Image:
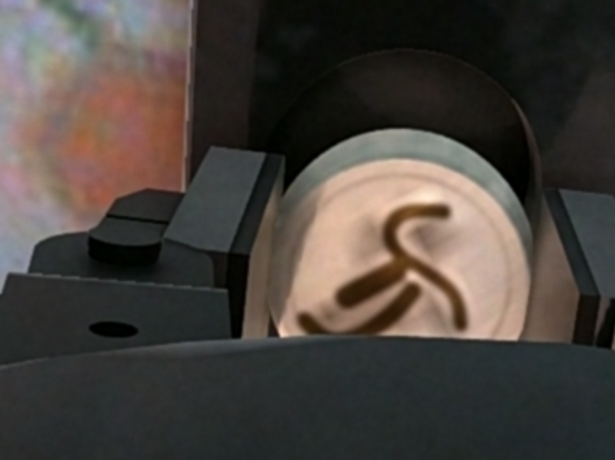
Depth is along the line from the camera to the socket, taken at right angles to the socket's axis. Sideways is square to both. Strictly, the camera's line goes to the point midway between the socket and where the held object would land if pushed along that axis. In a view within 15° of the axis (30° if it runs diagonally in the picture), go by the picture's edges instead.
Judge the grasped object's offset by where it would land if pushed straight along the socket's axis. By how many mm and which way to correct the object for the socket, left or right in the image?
2.4 mm right
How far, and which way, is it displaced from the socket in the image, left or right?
2.4 mm left
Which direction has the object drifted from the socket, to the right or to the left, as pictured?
It has drifted to the left.
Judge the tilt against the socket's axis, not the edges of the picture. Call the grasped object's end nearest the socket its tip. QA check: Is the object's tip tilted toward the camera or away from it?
The tip is tilted 6° away from the camera.
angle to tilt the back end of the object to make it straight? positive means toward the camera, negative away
-6°
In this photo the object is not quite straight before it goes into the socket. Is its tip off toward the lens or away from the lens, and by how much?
Away from the lens, 6°
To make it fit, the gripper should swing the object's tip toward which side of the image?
Left
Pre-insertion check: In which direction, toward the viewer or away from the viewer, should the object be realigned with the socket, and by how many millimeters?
Toward the viewer, 4.5 mm
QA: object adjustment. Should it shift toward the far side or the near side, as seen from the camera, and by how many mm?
Near side, 4.5 mm
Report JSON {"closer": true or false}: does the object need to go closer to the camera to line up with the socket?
{"closer": true}
